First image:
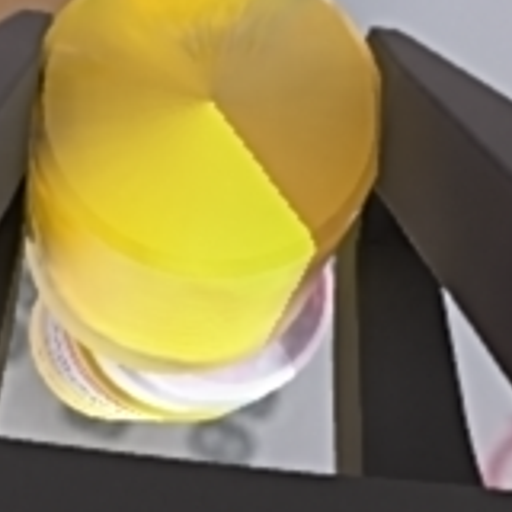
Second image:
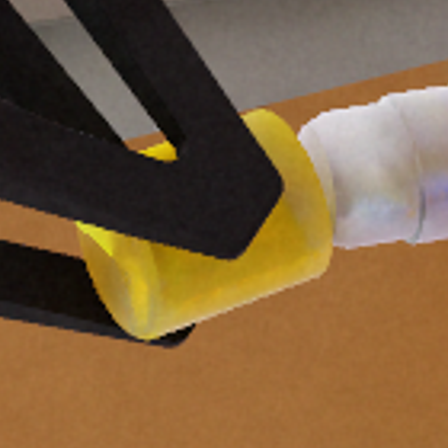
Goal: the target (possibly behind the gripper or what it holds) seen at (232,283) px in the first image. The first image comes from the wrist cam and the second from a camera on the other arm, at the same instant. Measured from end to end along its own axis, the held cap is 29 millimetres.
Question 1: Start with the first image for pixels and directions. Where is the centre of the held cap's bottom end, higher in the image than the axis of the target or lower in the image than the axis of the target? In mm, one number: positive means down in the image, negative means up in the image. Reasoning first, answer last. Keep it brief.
Leading end at (173, 232), target at (232, 283)
Gap along the axis ≈ 5.3 mm
Pushed straight on, it lands at (165, 238)
Its miss has a component of 44.1 px up in the image
Scale that way ≈ 11.02 px/mm
Offset = 44.1 / 11.02 = 4.0 mm
Final answer: -4.0
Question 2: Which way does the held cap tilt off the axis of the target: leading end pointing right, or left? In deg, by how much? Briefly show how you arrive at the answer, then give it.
Leading end at (173, 232)
20 mm back along its center line: (197, 147)
If it were straight, that would be at (212, 202)
The difference has a component of 13.5 px left
At about 13.09 px/mm, that's 13.5 / 13.09 = 1.0 mm
Its rear end leans asin(1.0 / 20) = 3° that way, so its leading end points right
Final answer: 3 deg right
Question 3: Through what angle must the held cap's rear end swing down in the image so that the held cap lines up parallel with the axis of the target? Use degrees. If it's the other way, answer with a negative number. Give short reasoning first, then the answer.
Leading end at (173, 232)
20 mm back along its center line: (197, 147)
If it were straight, that would be at (212, 202)
The difference has a component of 55.6 px up in the image
At about 13.09 px/mm, that's 55.6 / 13.09 = 4.2 mm
Its rear end leans asin(4.2 / 20) = 12° that way, so its leading end points down in the image
Final answer: 12
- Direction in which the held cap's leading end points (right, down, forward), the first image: [-0.10, 0.47, 0.88]
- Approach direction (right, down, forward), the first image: [-0.16, 0.26, 0.95]
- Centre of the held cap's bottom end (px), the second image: (286, 193)
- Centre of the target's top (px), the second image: (307, 185)
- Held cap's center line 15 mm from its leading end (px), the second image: (197, 225)
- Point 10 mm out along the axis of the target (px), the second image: (243, 196)
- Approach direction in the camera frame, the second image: [0.97, -0.14, 0.21]
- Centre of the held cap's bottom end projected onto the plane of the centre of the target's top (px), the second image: (320, 187)
